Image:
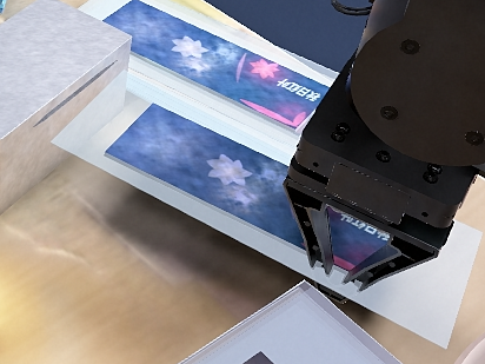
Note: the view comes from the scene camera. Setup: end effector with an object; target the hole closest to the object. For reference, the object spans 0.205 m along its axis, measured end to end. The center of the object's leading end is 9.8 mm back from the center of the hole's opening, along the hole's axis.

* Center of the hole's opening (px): [77, 92]
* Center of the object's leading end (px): [87, 103]
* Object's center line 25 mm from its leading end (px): [128, 123]
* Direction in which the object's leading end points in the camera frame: [-0.83, -0.39, 0.39]
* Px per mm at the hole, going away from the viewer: 0.8
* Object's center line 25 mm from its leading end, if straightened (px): [126, 124]
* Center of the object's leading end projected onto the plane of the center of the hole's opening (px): [73, 95]
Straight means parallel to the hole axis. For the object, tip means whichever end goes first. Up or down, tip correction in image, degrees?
Up 2°
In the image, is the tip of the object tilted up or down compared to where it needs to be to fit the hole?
down
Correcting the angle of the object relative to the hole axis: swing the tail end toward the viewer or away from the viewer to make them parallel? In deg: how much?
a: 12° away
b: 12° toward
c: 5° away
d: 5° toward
d
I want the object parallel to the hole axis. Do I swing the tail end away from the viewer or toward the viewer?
Toward
